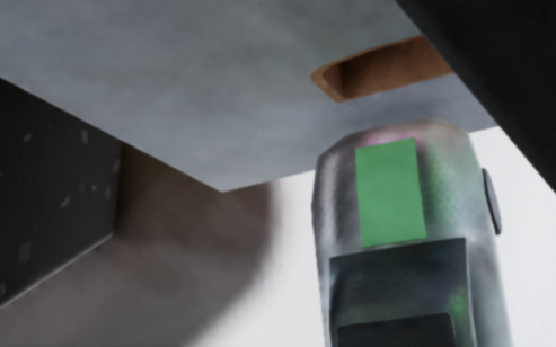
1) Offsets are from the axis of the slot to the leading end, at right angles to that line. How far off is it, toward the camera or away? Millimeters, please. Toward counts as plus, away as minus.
-10.8 mm
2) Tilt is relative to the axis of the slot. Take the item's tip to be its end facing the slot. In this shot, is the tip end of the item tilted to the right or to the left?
It's tilted to the right.
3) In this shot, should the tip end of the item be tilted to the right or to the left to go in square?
It should be tilted to the left.
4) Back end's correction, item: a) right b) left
a
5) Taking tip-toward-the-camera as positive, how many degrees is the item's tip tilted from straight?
-2.1 degrees
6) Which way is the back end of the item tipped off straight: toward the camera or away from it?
The back end is tipped toward the camera.
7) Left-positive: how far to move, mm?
-5.9 mm
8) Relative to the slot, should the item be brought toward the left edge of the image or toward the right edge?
It should be brought toward the right edge.
